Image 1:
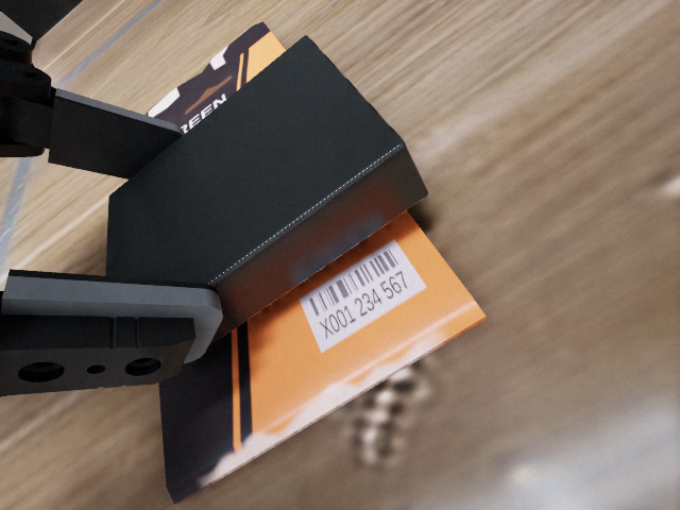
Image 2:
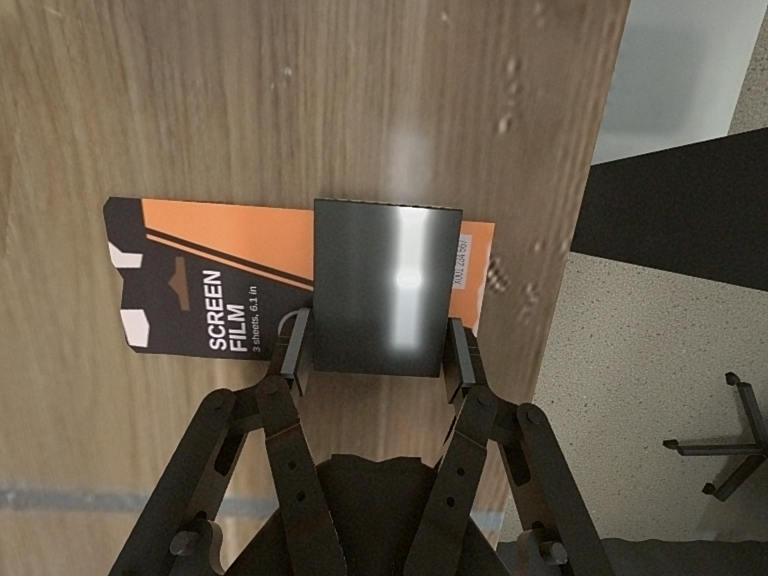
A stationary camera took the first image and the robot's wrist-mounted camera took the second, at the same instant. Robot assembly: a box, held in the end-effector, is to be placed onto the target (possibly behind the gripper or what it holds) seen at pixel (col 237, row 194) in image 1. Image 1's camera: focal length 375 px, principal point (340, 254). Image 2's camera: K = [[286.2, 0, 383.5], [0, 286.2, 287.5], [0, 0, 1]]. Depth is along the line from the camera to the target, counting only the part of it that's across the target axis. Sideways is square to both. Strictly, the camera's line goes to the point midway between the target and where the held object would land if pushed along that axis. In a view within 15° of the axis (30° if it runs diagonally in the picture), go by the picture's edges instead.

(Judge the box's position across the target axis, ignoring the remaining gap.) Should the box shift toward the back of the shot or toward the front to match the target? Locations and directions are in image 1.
Toward the back
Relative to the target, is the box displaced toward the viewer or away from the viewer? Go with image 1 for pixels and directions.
Toward the viewer
